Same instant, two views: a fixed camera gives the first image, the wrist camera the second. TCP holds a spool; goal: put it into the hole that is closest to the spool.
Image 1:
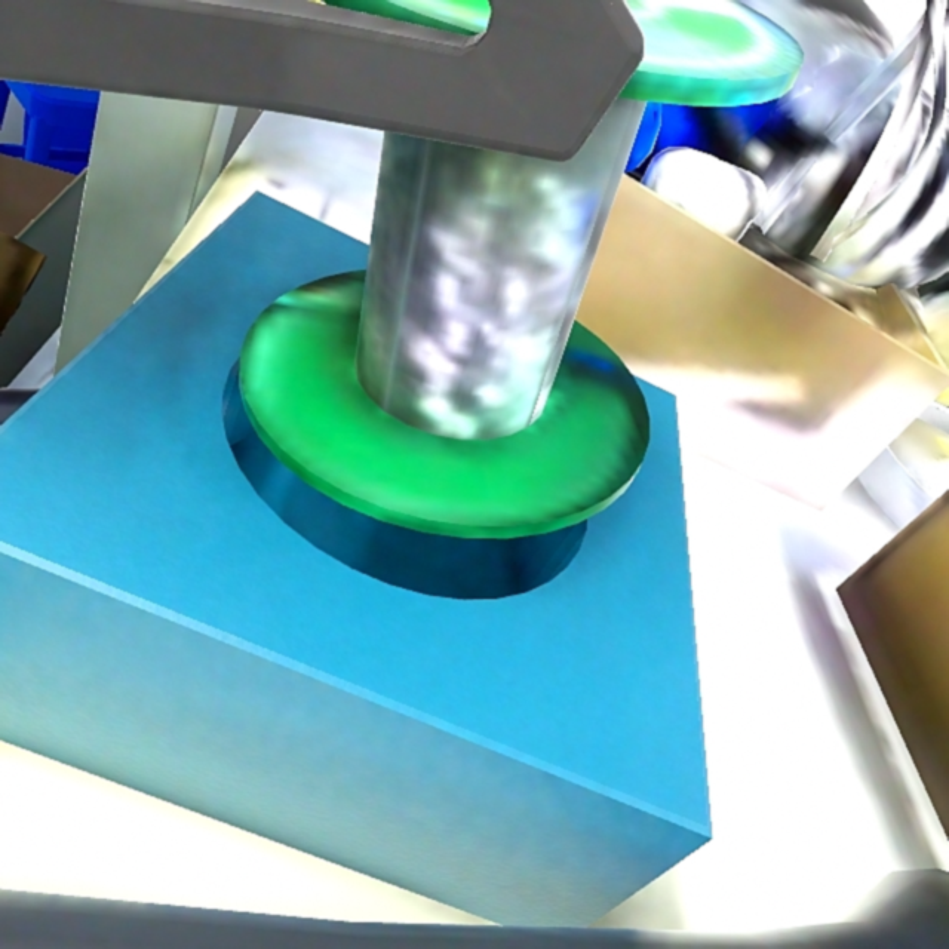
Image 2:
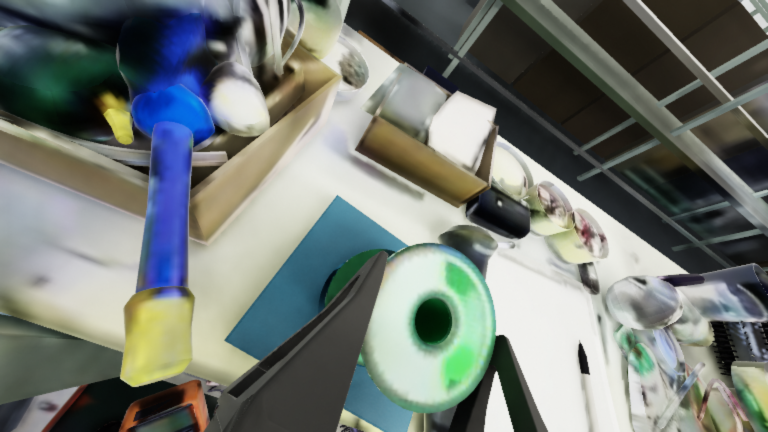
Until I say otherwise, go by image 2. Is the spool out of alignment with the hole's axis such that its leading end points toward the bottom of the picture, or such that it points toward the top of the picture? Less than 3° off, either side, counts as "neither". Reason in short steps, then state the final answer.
Leading end at (379, 304)
50 mm back along its center line: (412, 314)
If it were straight, that would be at (416, 294)
The difference has a component of 18.0 px toward the bottom of the picture
At about 1.9 px/mm, that's 18.0 / 1.9 = 9.5 mm
Its tail end leans asin(9.5 / 50) = 11° that way, so its leading end points toward the top of the picture
Answer: up

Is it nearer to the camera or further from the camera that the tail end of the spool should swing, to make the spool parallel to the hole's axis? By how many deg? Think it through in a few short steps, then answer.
Leading end at (379, 304)
50 mm back along its center line: (412, 314)
If it were straight, that would be at (416, 294)
The difference has a component of 7.7 px nearer to the camera
At about 1.5 px/mm, that's 7.7 / 1.5 = 5.1 mm
Its tail end leans asin(5.1 / 50) = 6° that way, so its leading end points further from the camera
Answer: further, 6°

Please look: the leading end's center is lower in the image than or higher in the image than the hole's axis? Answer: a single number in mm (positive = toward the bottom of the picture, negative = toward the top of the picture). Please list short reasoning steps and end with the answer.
Leading end at (379, 304), hole at (370, 307)
Gap along the axis ≈ 16.0 mm
Pushed straight in, it lands at (371, 306)
Its miss has a component of 0.1 px toward the top of the picture
Scale that way ≈ 1.35 px/mm
Offset = 0.1 / 1.35 = 0.1 mm
Answer: -0.1

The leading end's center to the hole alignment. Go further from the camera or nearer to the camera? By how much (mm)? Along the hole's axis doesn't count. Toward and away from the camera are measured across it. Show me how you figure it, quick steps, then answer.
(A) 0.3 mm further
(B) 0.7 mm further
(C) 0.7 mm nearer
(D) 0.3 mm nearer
Image 2: leading end at (379, 304), hole at (370, 307)
Image 1: leading end at (449, 387), hole at (418, 441)
Let g be the gap along the axis, d the offset away from image 2's camera, and s the offset downward in image 2
s ≈ -0.1 mm
In image 2 it looks 7.0 mm out along the axis: 0.4 g + 0.92 d = 7.0
In image 1 it looks 12.5 mm out along the axis: 0.8 g - 0.41 d - 0.45 s = 12.5
Solving: g = 15.9 mm, d = 0.7 mm
Answer: C

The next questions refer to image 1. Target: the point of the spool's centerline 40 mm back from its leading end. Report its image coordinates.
(493, 195)

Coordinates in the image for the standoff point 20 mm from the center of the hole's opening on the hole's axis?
(455, 369)

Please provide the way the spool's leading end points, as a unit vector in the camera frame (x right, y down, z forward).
[-0.20, 0.72, 0.66]

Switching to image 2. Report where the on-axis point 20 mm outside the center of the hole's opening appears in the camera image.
(381, 304)

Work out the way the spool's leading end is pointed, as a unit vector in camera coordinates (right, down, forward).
[-0.38, 0.20, 0.90]

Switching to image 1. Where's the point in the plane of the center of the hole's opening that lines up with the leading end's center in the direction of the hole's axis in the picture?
(420, 444)

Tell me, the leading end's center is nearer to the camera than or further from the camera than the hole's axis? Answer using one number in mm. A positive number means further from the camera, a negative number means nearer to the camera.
-0.4

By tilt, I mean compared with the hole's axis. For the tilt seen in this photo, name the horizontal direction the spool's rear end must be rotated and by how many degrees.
Right, 12°

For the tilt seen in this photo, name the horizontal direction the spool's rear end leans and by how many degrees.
Left, 12°

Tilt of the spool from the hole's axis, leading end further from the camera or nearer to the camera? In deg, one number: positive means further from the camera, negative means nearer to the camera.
+4

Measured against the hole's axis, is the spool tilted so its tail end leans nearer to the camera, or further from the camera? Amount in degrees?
nearer, 4°
